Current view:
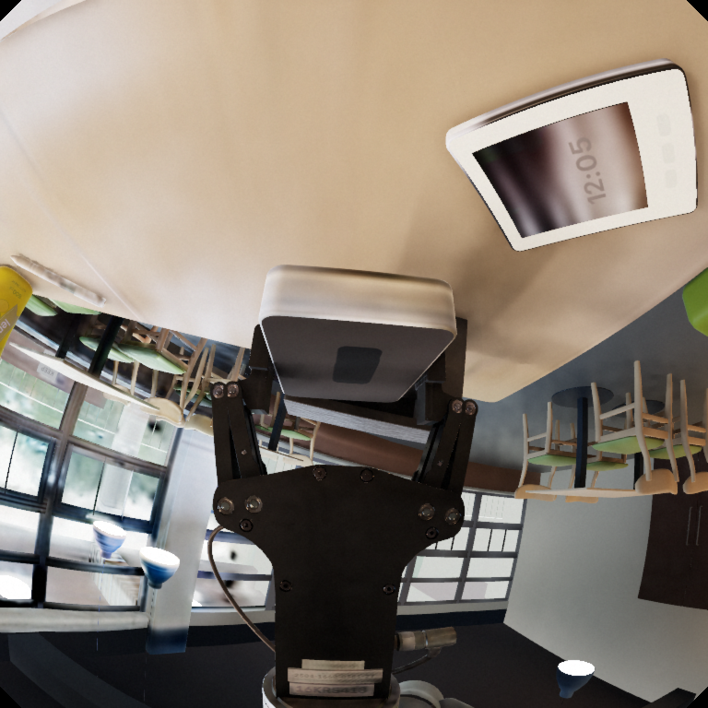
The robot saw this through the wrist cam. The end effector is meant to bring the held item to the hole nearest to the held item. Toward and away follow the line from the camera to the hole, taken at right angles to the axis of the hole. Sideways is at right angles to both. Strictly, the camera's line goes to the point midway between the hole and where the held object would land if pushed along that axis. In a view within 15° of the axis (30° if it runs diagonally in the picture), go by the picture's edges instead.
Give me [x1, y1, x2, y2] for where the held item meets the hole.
[190, 220, 490, 520]
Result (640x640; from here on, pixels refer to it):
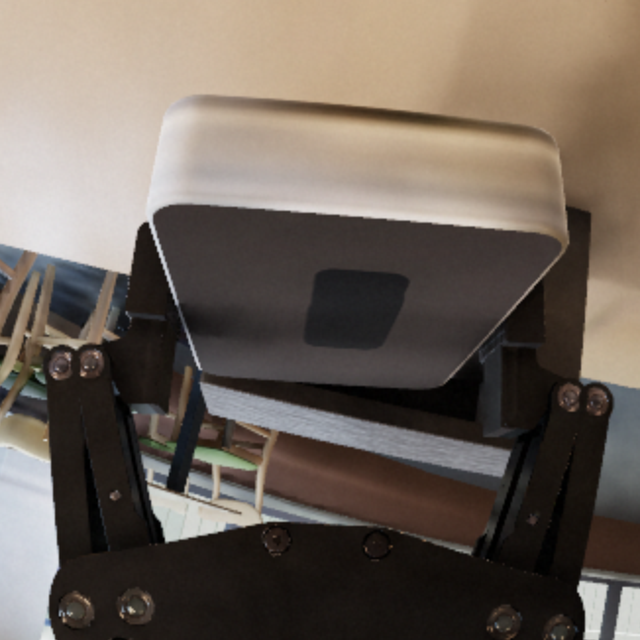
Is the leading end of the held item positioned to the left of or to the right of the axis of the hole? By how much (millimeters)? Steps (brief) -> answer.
Leading end at (322,350), hole at (398,366)
Gap along the axis ≈ 2.7 mm
Pushed straight in, it lands at (321,353)
Its miss has a component of 73.8 px to the left
Scale that way ≈ 3.98 px/mm
Offset = 73.8 / 3.98 = 18.5 mm
Answer: left, 18.5 mm
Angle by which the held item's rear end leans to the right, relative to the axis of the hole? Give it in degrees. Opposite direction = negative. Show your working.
Leading end at (322,350)
50 mm back along its center line: (341,270)
If it were straight, that would be at (347,275)
The difference has a component of 7.4 px to the left
At about 5.51 px/mm, that's 7.4 / 5.51 = 1.3 mm
Its rear end leans asin(1.3 / 50) = 1° that way, so its leading end points to the right
Answer: -1
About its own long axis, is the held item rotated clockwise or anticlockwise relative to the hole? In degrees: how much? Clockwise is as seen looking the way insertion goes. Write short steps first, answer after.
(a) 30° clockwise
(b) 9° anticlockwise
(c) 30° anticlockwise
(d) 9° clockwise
Across its leading end, its midline runs from (213,342) to (430,357)
Matched to the hole, that would run from (216,325) to (428,373)
So it's rolled about 9° anticlockwise
Answer: b
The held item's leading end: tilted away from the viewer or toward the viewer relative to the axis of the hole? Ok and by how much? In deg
0°
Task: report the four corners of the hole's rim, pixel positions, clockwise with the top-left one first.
(287,301), (518,354), (508,429), (268,376)
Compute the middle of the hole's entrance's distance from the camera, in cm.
18.1 cm
